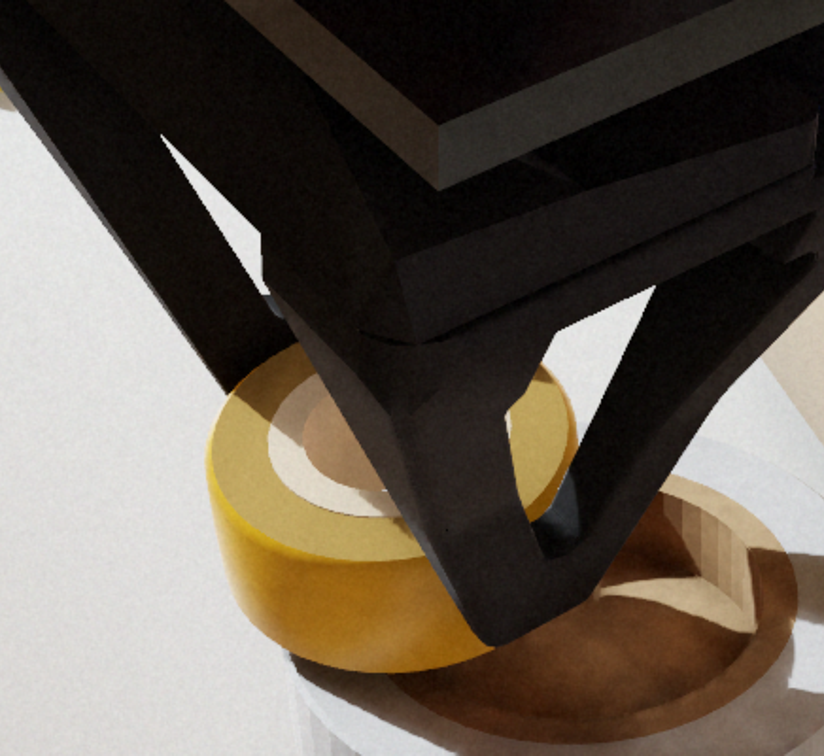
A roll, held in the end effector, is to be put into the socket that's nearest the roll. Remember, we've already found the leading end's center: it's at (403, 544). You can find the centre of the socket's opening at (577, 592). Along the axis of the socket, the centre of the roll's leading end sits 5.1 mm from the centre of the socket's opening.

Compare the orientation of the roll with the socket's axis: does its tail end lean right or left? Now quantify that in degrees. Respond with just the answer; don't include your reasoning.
1° left

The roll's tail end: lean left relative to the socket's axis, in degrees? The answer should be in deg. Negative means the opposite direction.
1

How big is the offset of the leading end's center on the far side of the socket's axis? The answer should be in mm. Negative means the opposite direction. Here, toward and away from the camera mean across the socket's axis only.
5

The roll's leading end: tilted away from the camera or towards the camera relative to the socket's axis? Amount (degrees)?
7° away

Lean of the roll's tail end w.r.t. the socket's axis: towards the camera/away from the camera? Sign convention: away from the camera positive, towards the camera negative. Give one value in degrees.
-7

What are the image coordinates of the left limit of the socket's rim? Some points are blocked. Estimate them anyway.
(393, 605)

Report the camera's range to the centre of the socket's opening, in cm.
27.5 cm

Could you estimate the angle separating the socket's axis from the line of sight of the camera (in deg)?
50
